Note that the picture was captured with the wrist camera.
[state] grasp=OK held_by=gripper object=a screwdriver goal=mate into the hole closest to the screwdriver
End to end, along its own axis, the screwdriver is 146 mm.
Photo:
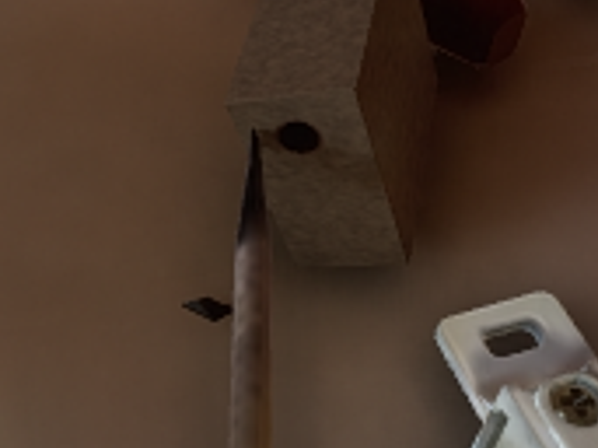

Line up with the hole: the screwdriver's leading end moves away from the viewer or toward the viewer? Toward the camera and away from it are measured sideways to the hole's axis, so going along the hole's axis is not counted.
toward
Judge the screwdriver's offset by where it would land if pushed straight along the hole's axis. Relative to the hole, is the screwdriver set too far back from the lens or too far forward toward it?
Too far back from the lens, 1.3 mm.
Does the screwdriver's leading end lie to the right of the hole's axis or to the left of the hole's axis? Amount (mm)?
left, 5.8 mm
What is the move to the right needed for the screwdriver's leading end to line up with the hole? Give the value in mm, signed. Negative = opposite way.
+5.8
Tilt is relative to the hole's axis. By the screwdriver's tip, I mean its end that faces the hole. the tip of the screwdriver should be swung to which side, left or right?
right
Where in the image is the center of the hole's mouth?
x=299, y=137
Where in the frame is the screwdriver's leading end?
x=255, y=136
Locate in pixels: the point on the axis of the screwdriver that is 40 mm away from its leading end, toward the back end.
x=251, y=391
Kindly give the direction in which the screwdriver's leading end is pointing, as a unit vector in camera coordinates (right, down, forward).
[0.07, -0.81, 0.58]
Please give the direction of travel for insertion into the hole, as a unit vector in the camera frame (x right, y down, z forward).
[0.27, -0.78, 0.57]
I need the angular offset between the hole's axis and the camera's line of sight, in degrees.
45.9°
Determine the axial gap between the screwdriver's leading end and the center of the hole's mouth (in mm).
0.7 mm
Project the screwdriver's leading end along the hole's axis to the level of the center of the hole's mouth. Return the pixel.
x=256, y=133
